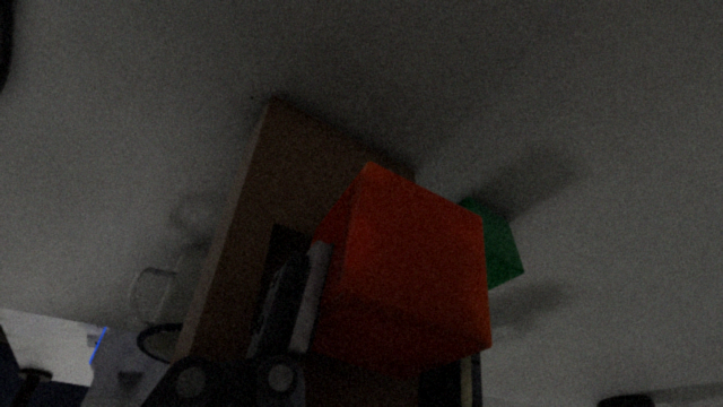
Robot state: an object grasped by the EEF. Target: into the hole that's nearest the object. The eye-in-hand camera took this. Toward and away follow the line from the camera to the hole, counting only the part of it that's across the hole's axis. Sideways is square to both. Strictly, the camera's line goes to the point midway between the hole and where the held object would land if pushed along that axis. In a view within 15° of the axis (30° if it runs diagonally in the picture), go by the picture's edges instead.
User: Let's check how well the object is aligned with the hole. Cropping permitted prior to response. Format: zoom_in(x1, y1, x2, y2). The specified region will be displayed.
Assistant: zoom_in(220, 107, 520, 407)
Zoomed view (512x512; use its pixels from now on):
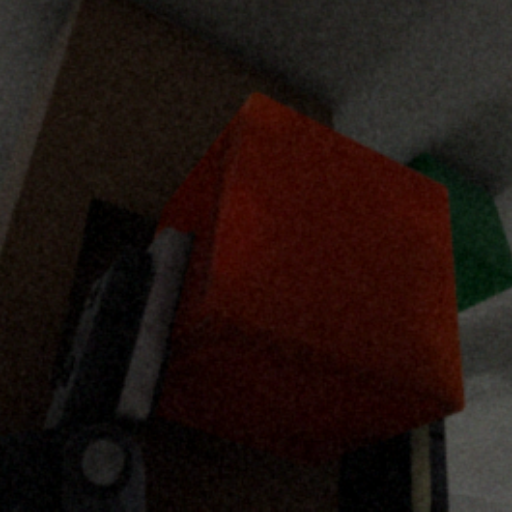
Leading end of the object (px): (232, 330)
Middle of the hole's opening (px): (169, 313)
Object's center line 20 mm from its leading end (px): (274, 297)
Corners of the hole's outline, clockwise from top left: (91, 195), (254, 259), (254, 442), (48, 389)
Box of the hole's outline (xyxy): [48, 195, 254, 442]
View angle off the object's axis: 34 degrees
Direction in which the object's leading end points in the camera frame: [-0.46, 0.53, 0.71]
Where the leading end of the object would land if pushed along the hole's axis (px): (198, 354)
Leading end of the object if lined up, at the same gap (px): (200, 287)
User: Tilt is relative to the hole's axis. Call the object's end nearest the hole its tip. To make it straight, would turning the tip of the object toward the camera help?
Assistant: Yes
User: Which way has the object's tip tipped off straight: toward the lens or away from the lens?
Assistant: Away from the lens, by 7°.
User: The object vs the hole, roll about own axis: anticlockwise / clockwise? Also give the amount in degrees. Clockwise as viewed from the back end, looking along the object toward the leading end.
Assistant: 6 degrees clockwise
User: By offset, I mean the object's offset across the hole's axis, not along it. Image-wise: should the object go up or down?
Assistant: Up
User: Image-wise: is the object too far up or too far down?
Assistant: Too far down
